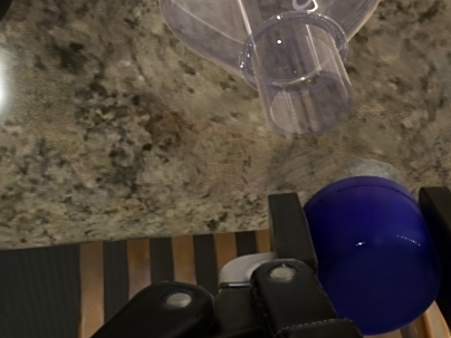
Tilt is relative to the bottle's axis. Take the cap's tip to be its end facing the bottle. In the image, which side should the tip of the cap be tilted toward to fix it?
Left
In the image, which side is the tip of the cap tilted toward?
Right
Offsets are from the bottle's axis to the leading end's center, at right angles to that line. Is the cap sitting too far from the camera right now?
Yes
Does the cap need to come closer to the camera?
Yes.
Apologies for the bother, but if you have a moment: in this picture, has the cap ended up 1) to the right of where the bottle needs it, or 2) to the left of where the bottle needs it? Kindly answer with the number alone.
1
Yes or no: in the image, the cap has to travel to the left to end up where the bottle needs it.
Yes
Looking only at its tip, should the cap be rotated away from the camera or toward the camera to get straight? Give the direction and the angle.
Toward the camera, 16°
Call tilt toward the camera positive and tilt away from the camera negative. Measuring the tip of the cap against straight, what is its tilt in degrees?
-16°
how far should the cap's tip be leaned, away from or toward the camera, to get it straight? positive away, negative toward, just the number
-16°
